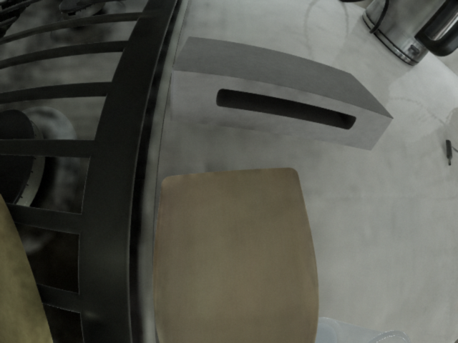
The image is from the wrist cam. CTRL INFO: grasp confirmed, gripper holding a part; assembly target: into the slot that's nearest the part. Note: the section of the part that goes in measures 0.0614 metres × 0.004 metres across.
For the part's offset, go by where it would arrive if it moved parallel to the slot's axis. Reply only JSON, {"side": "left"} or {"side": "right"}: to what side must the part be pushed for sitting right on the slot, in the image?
{"side": "right"}
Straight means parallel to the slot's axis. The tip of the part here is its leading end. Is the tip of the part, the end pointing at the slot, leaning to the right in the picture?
Yes
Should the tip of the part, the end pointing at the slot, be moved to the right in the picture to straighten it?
No
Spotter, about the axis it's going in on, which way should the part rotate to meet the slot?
Clockwise
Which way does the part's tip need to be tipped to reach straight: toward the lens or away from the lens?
Away from the lens, by 12°.
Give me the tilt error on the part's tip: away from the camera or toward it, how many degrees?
Toward the camera, 12°
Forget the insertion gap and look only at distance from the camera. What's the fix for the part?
Move it toward the camera.
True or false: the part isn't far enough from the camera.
False
